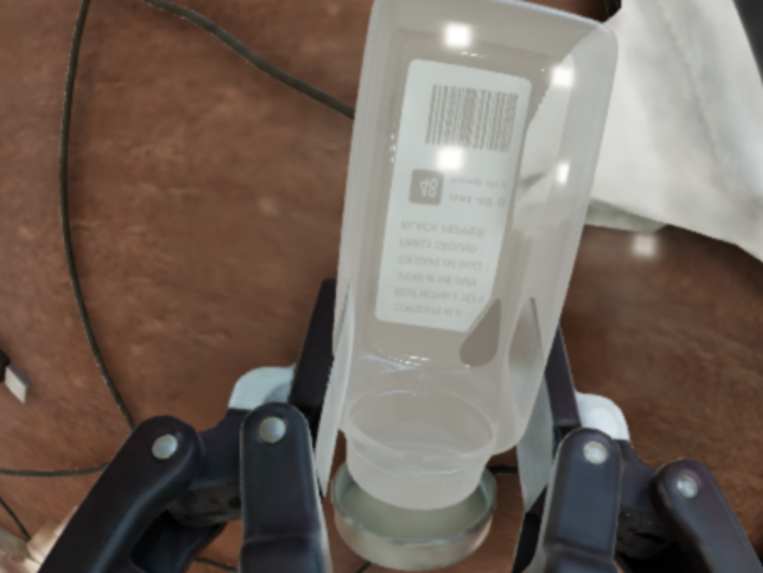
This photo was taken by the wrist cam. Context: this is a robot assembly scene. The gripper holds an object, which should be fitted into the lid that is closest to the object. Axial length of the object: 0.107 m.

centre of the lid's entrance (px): [414, 485]
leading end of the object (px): [414, 462]
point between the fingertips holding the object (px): [435, 310]
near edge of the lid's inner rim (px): [412, 541]
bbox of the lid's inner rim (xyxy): [336, 443, 492, 539]
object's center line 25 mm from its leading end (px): [428, 381]
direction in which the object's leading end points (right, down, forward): [-0.15, 0.86, 0.49]
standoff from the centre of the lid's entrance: 6.0 mm
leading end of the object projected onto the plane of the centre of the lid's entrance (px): [413, 479]
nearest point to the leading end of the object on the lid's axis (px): [415, 468]

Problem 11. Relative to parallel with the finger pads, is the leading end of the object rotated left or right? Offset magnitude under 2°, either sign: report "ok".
left

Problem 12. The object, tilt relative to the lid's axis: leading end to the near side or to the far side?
far side

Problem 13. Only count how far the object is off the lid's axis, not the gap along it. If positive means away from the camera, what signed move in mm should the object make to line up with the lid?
-2.6 mm

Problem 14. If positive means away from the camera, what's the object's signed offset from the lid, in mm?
+2.6 mm
